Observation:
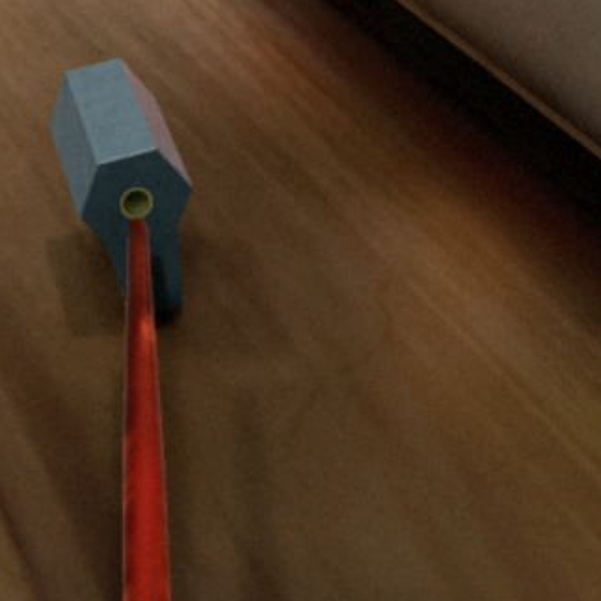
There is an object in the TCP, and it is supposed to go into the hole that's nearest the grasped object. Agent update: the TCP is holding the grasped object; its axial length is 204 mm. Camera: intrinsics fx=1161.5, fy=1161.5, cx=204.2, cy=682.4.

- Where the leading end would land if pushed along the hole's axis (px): (125, 191)
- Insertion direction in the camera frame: [-0.24, -0.79, 0.56]

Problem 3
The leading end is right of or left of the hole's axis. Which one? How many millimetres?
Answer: Left, 1.1 mm

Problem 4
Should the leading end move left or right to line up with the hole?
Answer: Right
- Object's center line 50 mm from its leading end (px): (139, 417)
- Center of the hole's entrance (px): (136, 203)

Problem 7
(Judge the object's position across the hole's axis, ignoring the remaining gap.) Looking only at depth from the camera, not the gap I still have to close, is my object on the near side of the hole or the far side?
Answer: It's on the near side.

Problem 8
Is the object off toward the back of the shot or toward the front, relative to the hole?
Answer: Toward the front

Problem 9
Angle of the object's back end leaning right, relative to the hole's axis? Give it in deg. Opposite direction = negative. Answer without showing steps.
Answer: -11

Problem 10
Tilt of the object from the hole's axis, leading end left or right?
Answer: Right
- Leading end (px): (137, 224)

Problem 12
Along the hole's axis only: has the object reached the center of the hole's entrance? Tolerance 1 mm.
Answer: No
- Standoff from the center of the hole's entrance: 10.4 mm
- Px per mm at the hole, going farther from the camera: 4.9
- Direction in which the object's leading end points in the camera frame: [-0.04, -0.82, 0.58]
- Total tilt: 12 degrees
